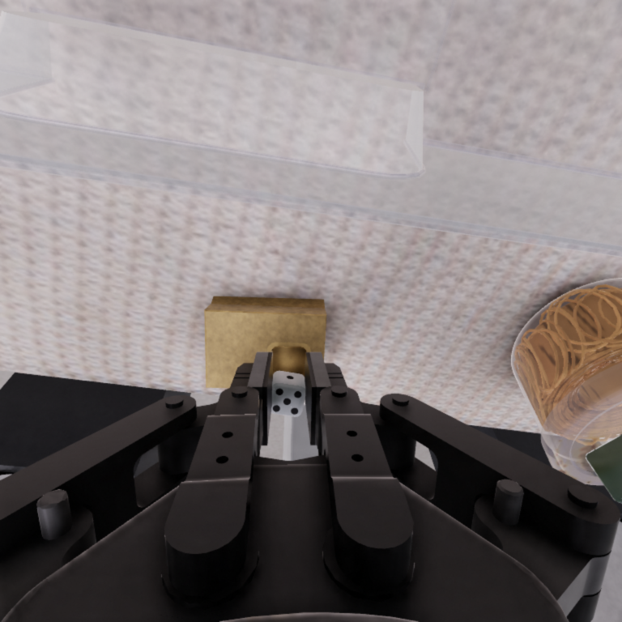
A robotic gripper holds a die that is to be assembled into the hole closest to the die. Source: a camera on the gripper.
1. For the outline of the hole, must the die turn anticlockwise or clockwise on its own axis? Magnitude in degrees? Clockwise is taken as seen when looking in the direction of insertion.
8° anticlockwise
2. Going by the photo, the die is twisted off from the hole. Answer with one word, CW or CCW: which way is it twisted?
CW
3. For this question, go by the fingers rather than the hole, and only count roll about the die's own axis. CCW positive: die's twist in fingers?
-10°
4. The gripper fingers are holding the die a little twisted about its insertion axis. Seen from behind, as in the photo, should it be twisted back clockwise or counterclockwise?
Counterclockwise
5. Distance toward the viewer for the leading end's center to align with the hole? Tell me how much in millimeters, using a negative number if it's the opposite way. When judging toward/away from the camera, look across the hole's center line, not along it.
6
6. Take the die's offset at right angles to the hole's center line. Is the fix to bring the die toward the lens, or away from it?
Toward the lens, 6 mm.
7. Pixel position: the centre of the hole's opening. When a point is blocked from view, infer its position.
[288, 363]
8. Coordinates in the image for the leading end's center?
[287, 385]
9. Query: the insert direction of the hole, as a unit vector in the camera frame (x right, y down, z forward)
[-0.03, -0.24, 0.97]
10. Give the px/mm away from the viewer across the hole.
1.9
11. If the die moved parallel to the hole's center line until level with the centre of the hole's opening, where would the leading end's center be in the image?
[288, 373]
